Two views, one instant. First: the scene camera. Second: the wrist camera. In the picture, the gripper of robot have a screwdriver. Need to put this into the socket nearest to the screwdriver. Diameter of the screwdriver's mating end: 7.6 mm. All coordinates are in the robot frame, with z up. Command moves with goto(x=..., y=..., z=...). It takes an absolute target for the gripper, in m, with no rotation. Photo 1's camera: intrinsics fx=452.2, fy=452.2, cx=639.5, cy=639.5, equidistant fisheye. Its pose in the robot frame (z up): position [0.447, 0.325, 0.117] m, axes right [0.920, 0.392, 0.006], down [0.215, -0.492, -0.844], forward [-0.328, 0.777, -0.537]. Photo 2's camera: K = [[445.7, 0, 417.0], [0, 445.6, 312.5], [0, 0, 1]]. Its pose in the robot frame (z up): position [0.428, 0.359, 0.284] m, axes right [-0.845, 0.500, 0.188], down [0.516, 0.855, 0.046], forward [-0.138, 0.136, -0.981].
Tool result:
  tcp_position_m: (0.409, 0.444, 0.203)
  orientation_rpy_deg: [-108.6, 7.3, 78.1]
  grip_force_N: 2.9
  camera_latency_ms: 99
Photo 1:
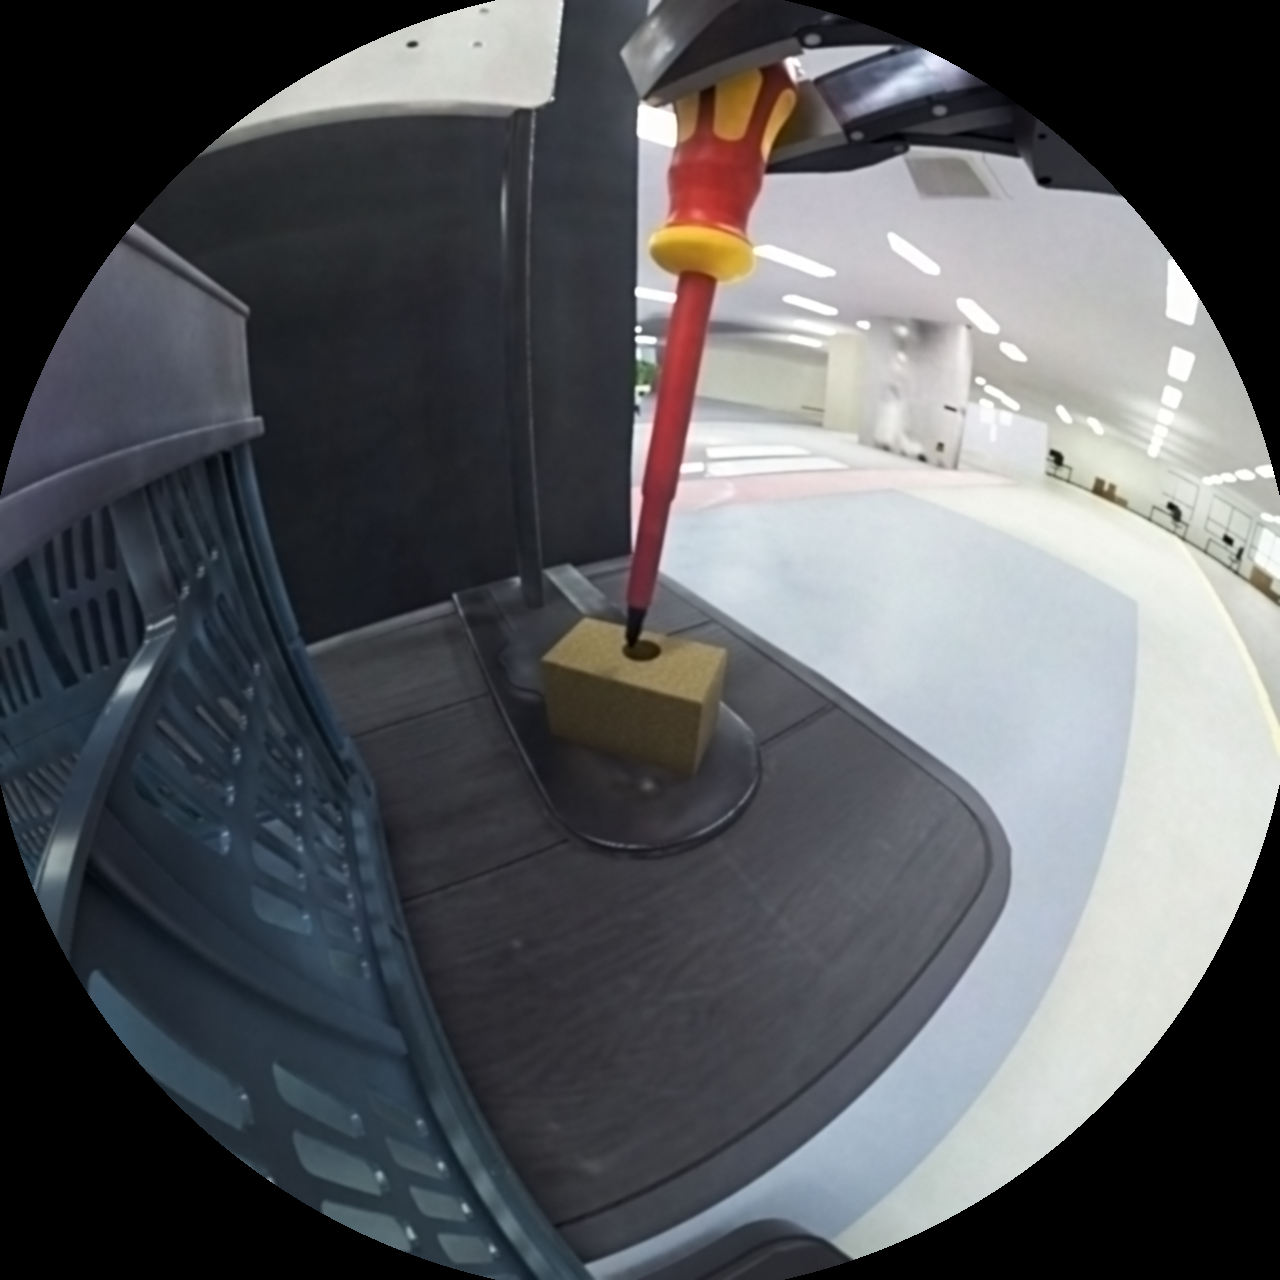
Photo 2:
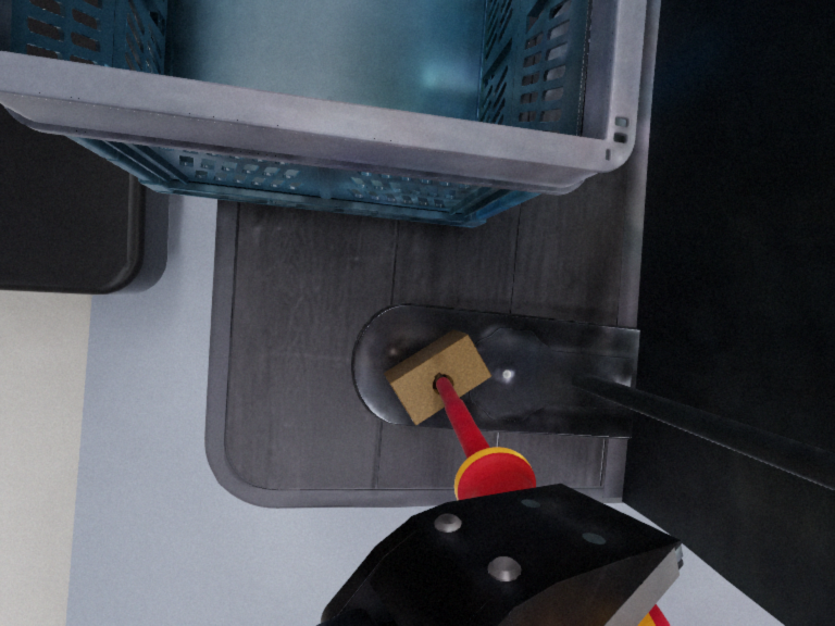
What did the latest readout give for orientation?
[-108.6, 7.3, 78.1]
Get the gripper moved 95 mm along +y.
goto(x=0.409, y=0.539, z=0.203)
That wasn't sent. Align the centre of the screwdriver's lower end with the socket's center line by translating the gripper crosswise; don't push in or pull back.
goto(x=0.409, y=0.453, z=0.203)
